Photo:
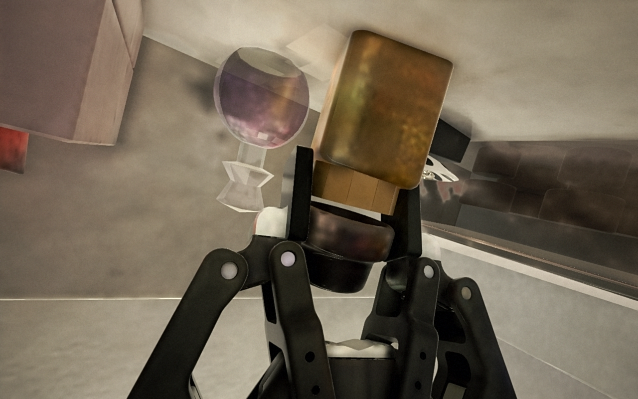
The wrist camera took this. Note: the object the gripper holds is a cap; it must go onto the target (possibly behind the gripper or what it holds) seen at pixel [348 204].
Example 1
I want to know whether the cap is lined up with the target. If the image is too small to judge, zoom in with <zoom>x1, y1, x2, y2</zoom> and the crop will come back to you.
<zoom>260, 150, 410, 300</zoom>
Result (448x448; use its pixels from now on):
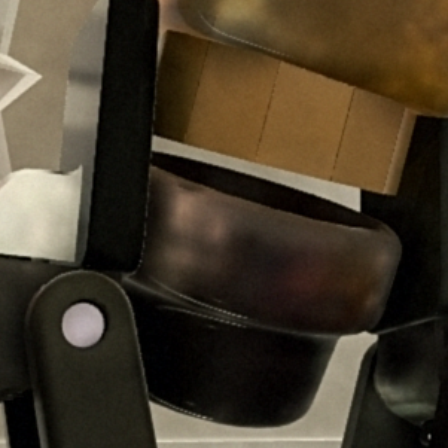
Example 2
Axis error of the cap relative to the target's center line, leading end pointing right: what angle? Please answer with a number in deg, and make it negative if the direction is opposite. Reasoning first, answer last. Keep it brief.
Leading end at (253, 185)
30 mm back along its center line: (197, 375)
If it were straight, that would be at (203, 380)
The difference has a component of 7.8 px left
At about 6.69 px/mm, that's 7.8 / 6.69 = 1.2 mm
Its rear end leans asin(1.2 / 30) = 2° that way, so its leading end points right
=> +2
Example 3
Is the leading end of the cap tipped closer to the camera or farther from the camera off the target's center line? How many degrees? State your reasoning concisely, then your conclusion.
Leading end at (253, 185)
30 mm back along its center line: (197, 375)
If it were straight, that would be at (203, 380)
The difference has a component of 2.5 px farther from the camera
At about 1.84 px/mm, that's 2.5 / 1.84 = 1.4 mm
Its rear end leans asin(1.4 / 30) = 3° that way, so its leading end points closer to the camera
=> closer, 3 deg
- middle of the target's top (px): (264, 161)
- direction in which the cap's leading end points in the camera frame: [0.28, -0.96, -0.08]
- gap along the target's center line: 3.9 mm
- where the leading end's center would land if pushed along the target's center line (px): (259, 160)
